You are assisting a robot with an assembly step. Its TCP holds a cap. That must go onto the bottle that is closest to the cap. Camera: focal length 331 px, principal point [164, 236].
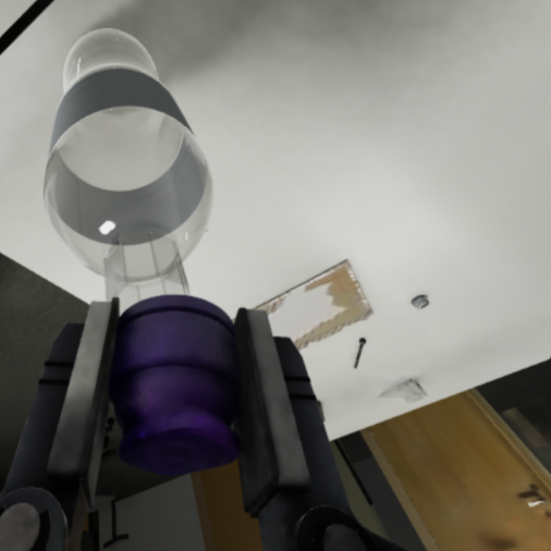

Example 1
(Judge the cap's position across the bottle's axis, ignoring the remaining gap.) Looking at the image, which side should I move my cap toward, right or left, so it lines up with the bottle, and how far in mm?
Left, 5 mm

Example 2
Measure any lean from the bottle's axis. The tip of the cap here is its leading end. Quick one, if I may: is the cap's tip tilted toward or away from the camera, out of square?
Away

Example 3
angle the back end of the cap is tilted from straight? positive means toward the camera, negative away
+6°

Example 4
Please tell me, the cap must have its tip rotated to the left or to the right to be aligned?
To the left.

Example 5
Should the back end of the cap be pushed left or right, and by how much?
Right, 11°

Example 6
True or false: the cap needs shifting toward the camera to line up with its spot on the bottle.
False

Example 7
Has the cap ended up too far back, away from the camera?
No

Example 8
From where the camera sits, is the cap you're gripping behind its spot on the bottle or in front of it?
In front
